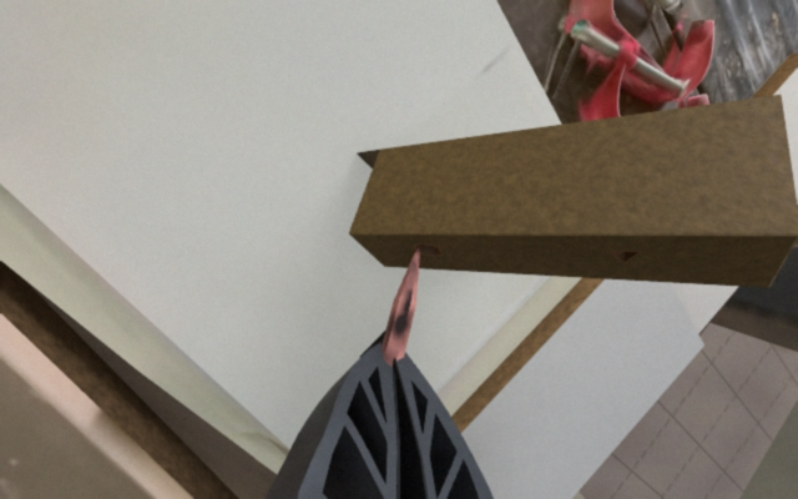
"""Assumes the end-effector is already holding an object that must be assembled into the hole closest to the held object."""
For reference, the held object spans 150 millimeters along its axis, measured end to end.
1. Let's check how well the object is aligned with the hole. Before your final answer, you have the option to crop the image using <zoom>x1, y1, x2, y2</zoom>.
<zoom>340, 190, 470, 320</zoom>
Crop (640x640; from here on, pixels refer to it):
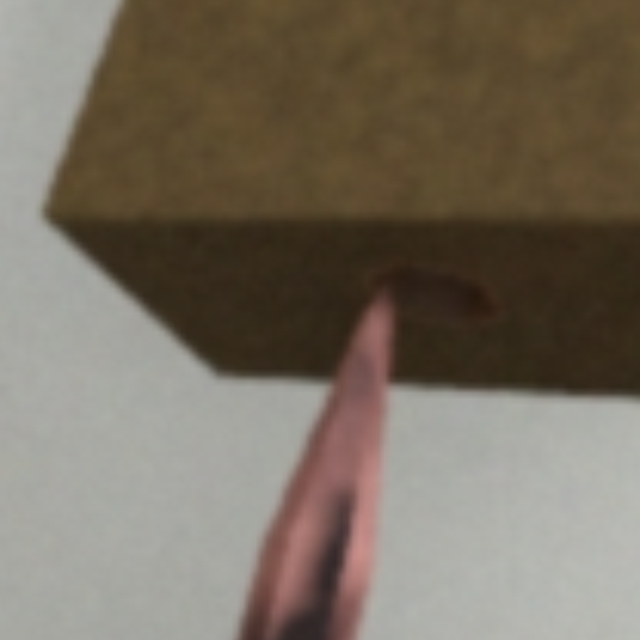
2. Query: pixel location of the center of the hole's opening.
[433, 295]
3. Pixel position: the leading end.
[387, 280]
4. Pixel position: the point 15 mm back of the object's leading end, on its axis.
[336, 483]
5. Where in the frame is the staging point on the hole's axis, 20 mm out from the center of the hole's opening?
[359, 559]
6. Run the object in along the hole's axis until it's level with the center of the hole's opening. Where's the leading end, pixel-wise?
[394, 257]
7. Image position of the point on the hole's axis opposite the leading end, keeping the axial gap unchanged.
[427, 318]
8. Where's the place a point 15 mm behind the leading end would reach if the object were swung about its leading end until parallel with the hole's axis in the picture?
[328, 482]
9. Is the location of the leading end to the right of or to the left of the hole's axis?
Left
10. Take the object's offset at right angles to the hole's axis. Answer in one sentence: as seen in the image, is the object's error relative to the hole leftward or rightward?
Its error is leftward.
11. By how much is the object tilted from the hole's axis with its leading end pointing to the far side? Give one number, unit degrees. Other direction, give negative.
+0.6
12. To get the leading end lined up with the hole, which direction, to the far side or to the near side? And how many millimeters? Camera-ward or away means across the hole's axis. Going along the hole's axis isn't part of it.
4 mm to the far side
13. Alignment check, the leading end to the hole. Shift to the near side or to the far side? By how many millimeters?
4 mm to the far side
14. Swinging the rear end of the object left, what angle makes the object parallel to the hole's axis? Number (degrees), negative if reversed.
+1.8
